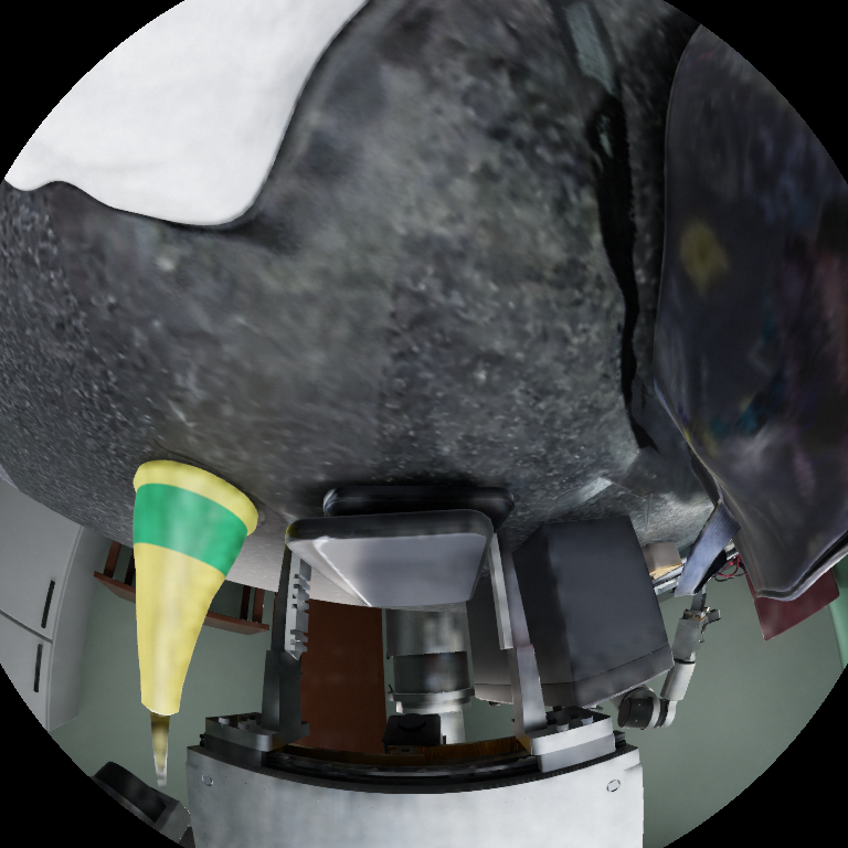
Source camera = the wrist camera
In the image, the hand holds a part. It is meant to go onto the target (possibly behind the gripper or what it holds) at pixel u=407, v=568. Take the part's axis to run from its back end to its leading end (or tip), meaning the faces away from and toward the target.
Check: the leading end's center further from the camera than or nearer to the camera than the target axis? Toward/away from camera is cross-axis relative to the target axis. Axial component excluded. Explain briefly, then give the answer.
Leading end at [406, 568], target at [407, 568]
Gap along the axis ≈ 4.0 mm
Pushed straight on, it lands at [405, 561]
Its miss has a component of 7.1 px nearer to the camera
Scale that way ≈ 0.56 px/mm
Offset = 7.1 / 0.56 = 12.7 mm
=> Nearer
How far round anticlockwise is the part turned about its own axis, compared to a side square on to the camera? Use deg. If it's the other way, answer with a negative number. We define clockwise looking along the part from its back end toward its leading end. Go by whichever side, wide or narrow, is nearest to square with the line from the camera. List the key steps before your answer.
Across its leading end, its midline runs from [339, 570] to [475, 562]
Square to the camera, that would run from [337, 568] to [474, 564]
So it's rolled about 6° anticlockwise
=> +6
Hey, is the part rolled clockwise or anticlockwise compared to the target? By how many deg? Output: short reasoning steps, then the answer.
Across its leading end, its midline runs from [339, 570] to [475, 562]
Matched to the target, that would run from [336, 566] to [473, 566]
So it's rolled about 12° anticlockwise
=> Anticlockwise, 12°
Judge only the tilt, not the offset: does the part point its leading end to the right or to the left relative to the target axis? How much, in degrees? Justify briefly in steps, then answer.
Leading end at [406, 568]
10 mm back along its center line: [406, 587]
If it were straight, that would be at [407, 587]
The difference has a component of 0.3 px to the left
At about 2.02 px/mm, that's 0.3 / 2.02 = 0.1 mm
Its back end leans asin(0.1 / 10) = 1° that way, so its leading end points to the right
=> Right, 1°
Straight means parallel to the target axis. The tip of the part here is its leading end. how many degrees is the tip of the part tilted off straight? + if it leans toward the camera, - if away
+2°
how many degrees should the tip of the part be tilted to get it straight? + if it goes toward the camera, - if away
-2°
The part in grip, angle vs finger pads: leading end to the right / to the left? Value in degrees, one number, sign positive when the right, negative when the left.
0
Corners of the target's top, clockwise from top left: [325, 504], [518, 504], [446, 594], [350, 596]
